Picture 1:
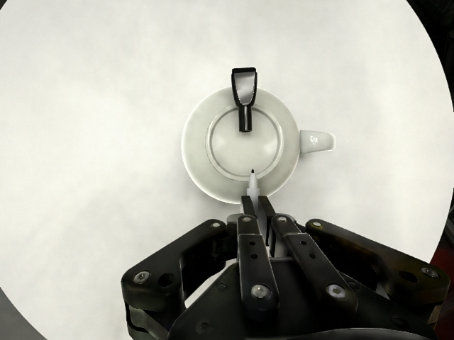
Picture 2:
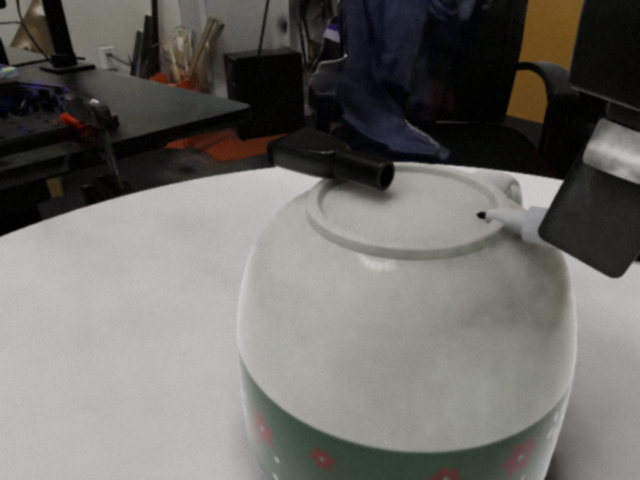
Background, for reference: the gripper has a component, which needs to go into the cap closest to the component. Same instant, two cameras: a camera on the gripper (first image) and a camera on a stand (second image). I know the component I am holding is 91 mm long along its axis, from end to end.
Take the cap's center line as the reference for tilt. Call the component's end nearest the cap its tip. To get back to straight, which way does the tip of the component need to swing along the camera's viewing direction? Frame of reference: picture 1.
Toward the camera
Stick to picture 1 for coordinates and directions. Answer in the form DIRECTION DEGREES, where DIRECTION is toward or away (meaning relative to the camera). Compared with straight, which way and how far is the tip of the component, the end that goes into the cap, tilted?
away 8
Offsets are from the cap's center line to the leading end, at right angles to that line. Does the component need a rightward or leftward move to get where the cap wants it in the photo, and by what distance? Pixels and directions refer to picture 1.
Leftward, 4.6 mm
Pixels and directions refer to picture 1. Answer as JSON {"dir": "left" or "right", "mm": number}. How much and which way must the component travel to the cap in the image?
{"dir": "left", "mm": 4.6}
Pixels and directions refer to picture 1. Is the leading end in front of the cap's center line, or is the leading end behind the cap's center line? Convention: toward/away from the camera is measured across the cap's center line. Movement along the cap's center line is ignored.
Behind
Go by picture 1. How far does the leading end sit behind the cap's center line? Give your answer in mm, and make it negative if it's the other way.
7.4
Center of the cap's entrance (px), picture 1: (245, 131)
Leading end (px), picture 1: (252, 168)
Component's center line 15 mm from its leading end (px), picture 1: (252, 186)
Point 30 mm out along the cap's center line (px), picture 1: (246, 170)
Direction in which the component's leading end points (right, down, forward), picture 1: [0.00, -1.00, 0.10]
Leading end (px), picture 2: (475, 214)
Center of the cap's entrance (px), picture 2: (386, 175)
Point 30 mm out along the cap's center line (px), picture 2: (473, 201)
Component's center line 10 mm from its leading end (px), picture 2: (508, 220)
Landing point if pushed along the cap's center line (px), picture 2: (395, 189)
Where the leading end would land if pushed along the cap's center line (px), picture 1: (251, 132)
